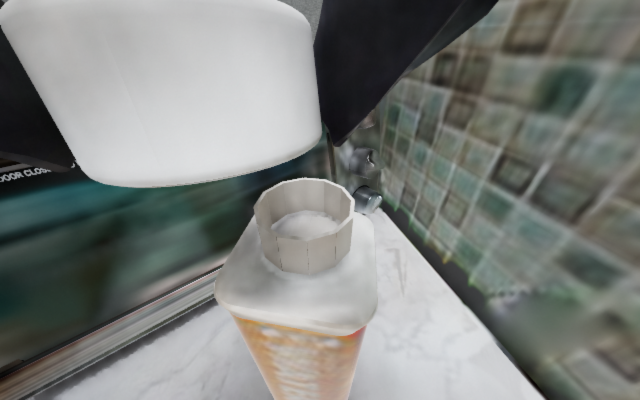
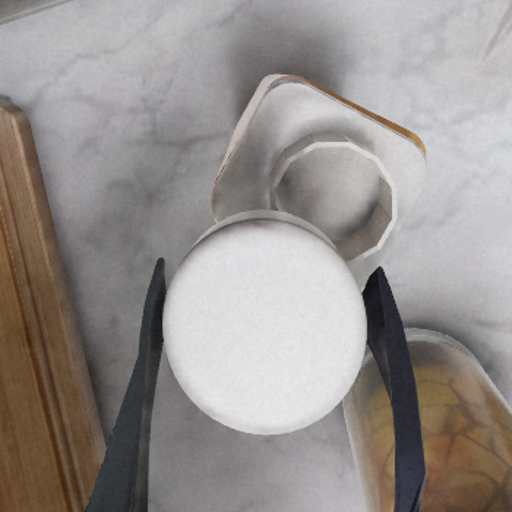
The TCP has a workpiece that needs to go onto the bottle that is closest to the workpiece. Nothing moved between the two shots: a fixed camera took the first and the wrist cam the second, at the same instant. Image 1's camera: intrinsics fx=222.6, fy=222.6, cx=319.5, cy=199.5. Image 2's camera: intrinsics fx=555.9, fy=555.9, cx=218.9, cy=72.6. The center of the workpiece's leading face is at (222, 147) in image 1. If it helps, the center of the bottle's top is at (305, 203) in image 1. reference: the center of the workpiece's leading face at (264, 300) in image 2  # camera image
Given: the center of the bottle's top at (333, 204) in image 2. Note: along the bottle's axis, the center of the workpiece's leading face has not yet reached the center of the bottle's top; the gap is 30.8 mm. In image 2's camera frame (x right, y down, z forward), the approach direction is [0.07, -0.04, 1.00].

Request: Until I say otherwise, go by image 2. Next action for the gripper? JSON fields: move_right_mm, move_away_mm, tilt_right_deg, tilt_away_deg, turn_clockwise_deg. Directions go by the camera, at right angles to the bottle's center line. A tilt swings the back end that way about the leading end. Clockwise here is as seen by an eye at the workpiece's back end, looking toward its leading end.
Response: {"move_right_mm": 23.1, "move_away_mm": -9.9, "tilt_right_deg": -2, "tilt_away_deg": 9, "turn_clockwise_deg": 0}
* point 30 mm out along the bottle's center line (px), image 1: (299, 120)
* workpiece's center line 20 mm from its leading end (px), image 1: (190, 29)
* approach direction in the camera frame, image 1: [0.01, 0.80, 0.60]
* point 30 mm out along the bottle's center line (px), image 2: (351, 239)
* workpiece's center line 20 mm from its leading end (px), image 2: (264, 329)
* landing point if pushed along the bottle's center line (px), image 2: (262, 253)
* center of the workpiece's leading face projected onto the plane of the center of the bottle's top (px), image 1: (251, 246)
